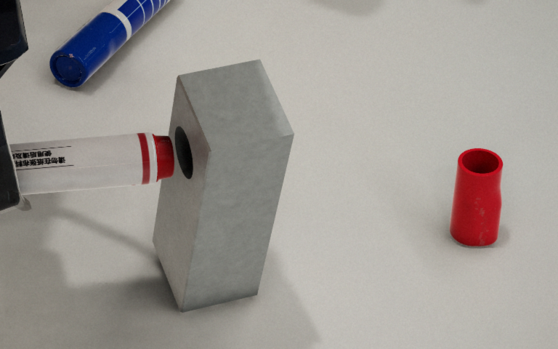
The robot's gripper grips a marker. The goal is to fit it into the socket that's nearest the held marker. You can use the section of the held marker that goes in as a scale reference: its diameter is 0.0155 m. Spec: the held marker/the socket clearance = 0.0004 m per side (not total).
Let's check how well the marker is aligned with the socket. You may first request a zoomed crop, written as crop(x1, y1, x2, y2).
crop(0, 50, 240, 290)
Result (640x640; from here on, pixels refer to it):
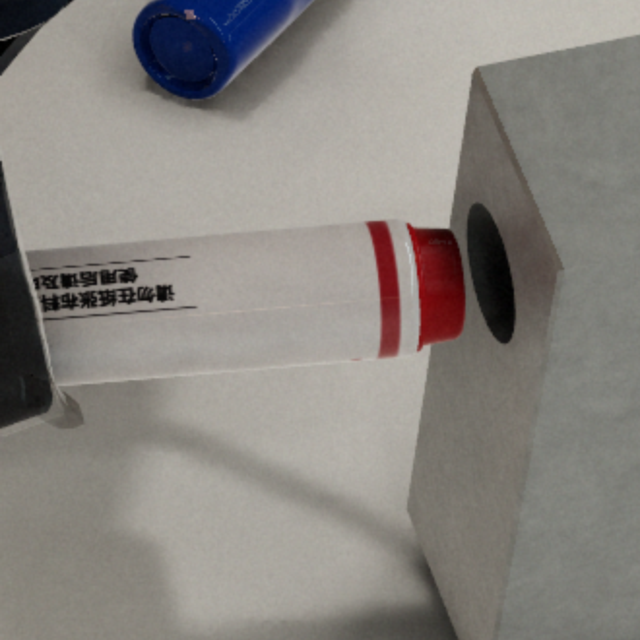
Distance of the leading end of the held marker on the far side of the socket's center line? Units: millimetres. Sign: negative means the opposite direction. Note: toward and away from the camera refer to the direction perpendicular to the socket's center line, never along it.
-0.2
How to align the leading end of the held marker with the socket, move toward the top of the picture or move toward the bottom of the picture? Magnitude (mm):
0.1 mm up
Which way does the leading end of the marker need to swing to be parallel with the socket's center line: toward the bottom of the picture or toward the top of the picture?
up
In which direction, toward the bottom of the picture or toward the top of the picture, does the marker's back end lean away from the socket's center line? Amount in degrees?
6.9° up
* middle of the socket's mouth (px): (490, 273)
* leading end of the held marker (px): (456, 281)
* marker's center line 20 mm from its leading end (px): (279, 296)
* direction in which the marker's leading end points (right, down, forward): [0.97, -0.08, 0.22]
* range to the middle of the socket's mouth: 60.7 cm
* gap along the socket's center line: 4.1 mm
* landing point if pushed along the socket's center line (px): (491, 274)
